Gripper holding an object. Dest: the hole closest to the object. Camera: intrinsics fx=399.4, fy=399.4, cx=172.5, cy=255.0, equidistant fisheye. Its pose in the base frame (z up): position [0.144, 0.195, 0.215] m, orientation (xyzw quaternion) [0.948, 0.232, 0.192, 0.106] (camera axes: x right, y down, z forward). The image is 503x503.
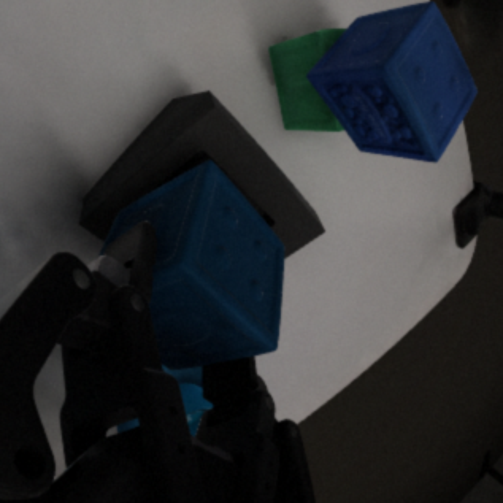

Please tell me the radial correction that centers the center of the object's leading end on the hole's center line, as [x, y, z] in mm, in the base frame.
[3.6, -5.5, -3.0]

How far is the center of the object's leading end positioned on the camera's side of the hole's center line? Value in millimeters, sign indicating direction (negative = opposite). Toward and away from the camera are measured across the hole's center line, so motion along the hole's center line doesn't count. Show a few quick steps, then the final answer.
Leading end at (201, 226), hole at (196, 222)
Gap along the axis ≈ 12.5 mm
Pushed straight in, it lands at (198, 210)
Its miss has a component of 11.8 px closer to the camera
Scale that way ≈ 1.68 px/mm
Offset = 11.8 / 1.68 = 7.0 mm
Answer: 7.0

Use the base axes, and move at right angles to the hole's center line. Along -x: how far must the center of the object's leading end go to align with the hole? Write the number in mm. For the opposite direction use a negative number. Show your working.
Move right ≈ -1.8 mm, along [0.72, 0.61, 0.34]
Move farther from the camera ≈ 7.0 mm, along [0.70, -0.63, -0.35]
x: -1.8 × 0.72 + 7.0 × 0.7 = 3.6 mm
Answer: -3.6

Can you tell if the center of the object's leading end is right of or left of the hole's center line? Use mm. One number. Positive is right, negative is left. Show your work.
Leading end at (201, 226), hole at (196, 222)
Gap along the axis ≈ 12.5 mm
Pushed straight in, it lands at (198, 210)
Its miss has a component of 3.9 px right
Scale that way ≈ 2.12 px/mm
Offset = 3.9 / 2.12 = 1.8 mm
Answer: 1.8

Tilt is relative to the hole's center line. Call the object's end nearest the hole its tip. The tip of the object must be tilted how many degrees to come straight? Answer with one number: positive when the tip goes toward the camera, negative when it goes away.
-5°

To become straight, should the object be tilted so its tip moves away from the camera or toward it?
It should be tilted so its tip moves away from the camera.

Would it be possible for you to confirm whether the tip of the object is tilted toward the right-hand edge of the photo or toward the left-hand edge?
It is tilted toward the right-hand edge.

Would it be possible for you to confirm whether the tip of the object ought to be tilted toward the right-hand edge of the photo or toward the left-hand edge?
It ought to be tilted toward the left-hand edge.

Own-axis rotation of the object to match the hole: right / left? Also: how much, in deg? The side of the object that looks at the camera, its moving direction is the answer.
2° left

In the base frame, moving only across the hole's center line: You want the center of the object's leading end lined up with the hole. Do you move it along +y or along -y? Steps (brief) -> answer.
Move right ≈ -1.8 mm, along [0.72, 0.61, 0.34]
Move farther from the camera ≈ 7.0 mm, along [0.70, -0.63, -0.35]
y: -1.8 × 0.61 + 7.0 × -0.63 = -5.5 mm
Answer: -y

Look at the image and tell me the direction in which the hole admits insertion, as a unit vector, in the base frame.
[0.00, 0.48, -0.88]

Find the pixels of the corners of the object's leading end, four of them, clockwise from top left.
(118, 209), (211, 155), (286, 244), (194, 278)

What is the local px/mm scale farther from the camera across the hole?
1.6

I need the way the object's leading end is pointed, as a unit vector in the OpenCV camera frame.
[0.22, -0.74, 0.63]

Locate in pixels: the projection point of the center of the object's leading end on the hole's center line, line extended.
(199, 239)

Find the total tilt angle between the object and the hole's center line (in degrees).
17
